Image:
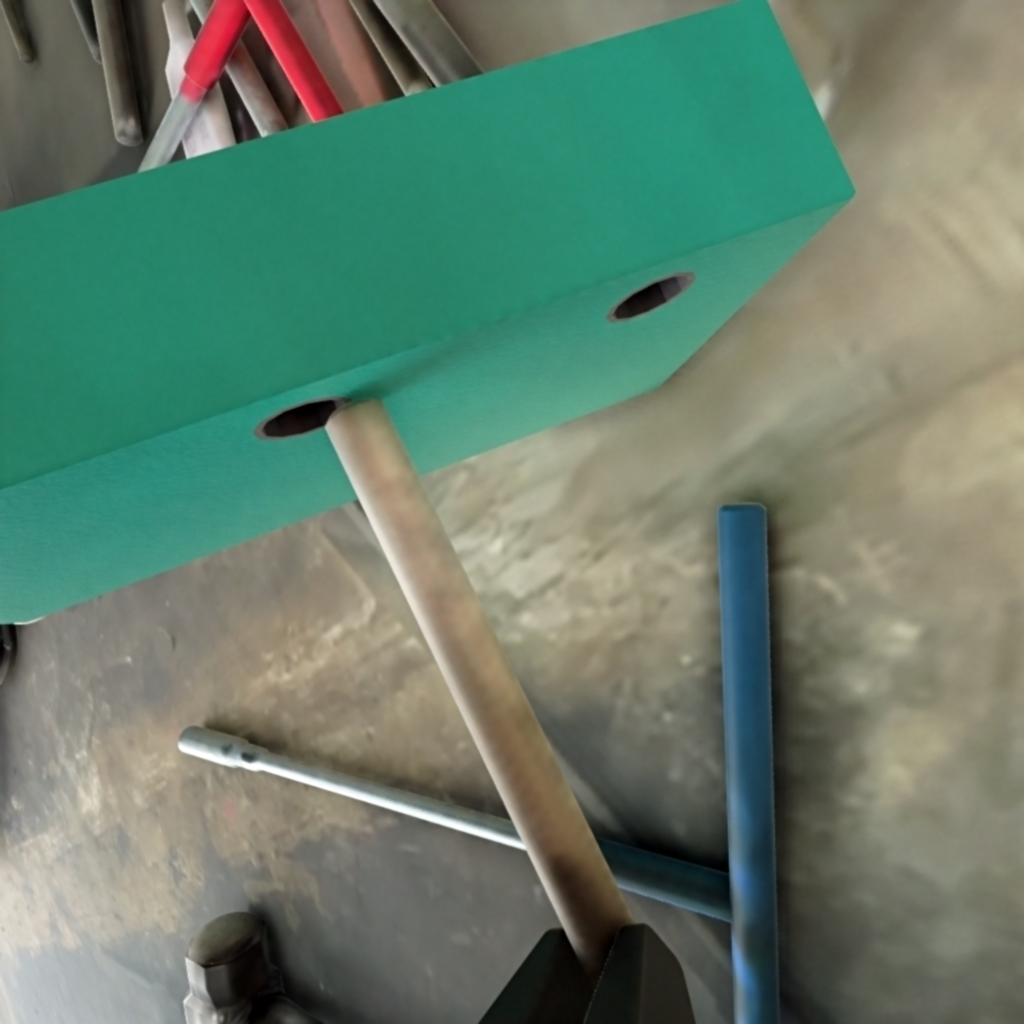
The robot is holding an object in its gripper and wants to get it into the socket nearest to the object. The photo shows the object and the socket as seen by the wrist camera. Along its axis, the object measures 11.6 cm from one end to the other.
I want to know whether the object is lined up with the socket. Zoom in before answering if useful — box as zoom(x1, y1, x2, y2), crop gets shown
zoom(180, 350, 530, 700)
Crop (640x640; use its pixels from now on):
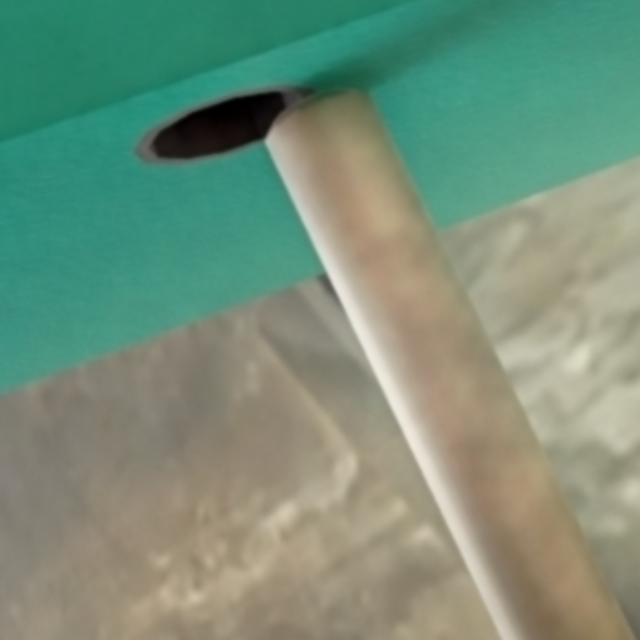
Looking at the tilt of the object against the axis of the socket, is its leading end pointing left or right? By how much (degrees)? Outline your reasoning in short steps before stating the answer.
Leading end at (314, 108)
30 mm back along its center line: (464, 421)
If it were straight, that would be at (439, 433)
The difference has a component of 27.6 px right
At about 11.94 px/mm, that's 27.6 / 11.94 = 2.3 mm
Its tail end leans asin(2.3 / 30) = 4° that way, so its leading end points left
Answer: 4° left
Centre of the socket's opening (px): (229, 126)
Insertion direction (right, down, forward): [-0.37, -0.92, 0.08]
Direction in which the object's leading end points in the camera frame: [-0.44, -0.89, 0.07]
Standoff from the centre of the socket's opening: 1.0 mm
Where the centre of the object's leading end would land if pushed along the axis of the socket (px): (310, 98)
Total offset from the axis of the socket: 7.2 mm
